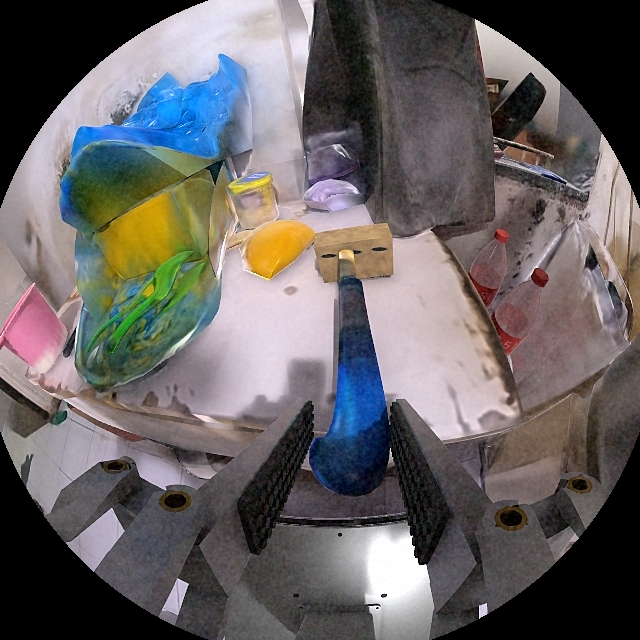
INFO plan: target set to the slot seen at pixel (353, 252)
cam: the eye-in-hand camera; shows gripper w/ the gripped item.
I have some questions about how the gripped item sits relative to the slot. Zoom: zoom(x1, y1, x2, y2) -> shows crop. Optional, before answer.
zoom(290, 200, 390, 300)
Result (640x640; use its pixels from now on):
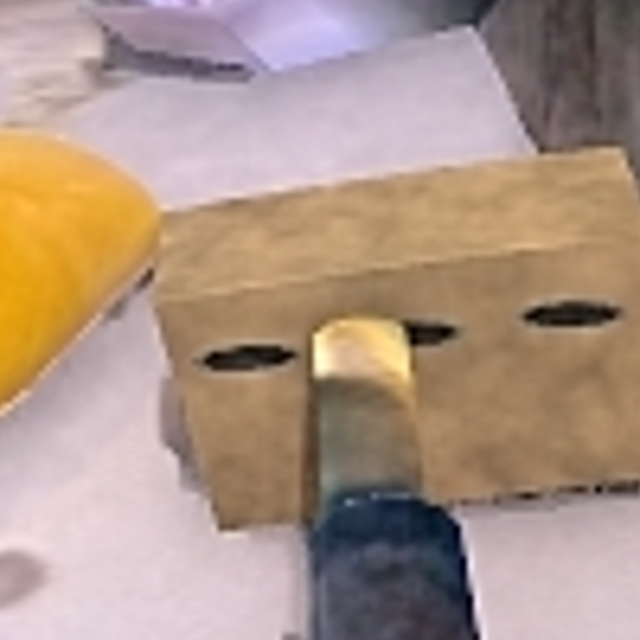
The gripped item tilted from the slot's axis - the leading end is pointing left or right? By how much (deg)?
left, 1 degree
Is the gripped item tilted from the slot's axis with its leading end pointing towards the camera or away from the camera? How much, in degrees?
away, 3 degrees
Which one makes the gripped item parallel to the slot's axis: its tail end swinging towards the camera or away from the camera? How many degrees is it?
away, 3 degrees
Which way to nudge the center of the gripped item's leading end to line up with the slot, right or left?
right
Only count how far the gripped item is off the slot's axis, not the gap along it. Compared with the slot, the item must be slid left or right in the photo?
Right
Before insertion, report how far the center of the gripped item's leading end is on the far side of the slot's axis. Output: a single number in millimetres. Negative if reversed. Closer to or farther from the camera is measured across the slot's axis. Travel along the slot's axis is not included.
-5.1
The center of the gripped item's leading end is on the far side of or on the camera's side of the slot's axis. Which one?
camera's side
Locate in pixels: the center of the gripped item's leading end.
(358, 319)
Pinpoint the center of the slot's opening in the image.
(408, 335)
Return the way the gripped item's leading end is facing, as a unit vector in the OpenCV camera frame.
[0.04, -0.73, 0.68]
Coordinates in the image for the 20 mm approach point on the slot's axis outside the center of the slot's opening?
(417, 415)
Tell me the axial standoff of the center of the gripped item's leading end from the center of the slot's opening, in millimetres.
2.4 mm
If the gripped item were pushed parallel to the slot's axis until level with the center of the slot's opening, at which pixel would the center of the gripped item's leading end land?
(358, 310)
